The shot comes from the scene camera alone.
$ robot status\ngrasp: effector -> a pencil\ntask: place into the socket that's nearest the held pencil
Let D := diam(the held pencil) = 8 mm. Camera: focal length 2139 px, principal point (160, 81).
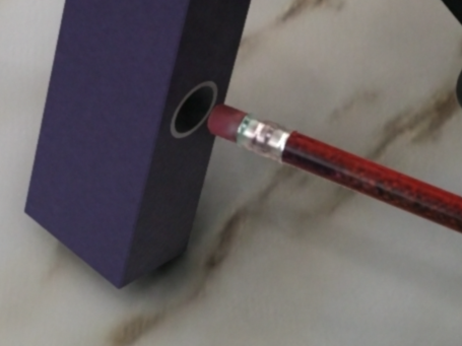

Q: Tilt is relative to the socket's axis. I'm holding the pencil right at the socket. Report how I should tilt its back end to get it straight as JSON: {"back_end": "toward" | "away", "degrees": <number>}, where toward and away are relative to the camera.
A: {"back_end": "toward", "degrees": 4}

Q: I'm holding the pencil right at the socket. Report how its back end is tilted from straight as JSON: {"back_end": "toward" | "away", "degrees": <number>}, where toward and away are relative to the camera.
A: {"back_end": "away", "degrees": 4}

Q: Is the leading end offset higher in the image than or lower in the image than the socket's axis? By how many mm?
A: Higher, 1.3 mm

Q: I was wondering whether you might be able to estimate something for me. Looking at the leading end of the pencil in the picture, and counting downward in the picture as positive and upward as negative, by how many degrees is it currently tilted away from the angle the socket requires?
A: +14°

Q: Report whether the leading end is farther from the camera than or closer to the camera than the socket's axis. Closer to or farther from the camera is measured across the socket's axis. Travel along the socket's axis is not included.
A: Farther
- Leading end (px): (213, 117)
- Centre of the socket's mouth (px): (194, 109)
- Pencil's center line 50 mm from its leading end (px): (414, 196)
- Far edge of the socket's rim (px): (204, 117)
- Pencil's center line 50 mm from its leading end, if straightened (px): (382, 242)
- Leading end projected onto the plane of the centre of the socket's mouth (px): (201, 108)
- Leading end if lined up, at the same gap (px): (206, 118)
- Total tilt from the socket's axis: 15°
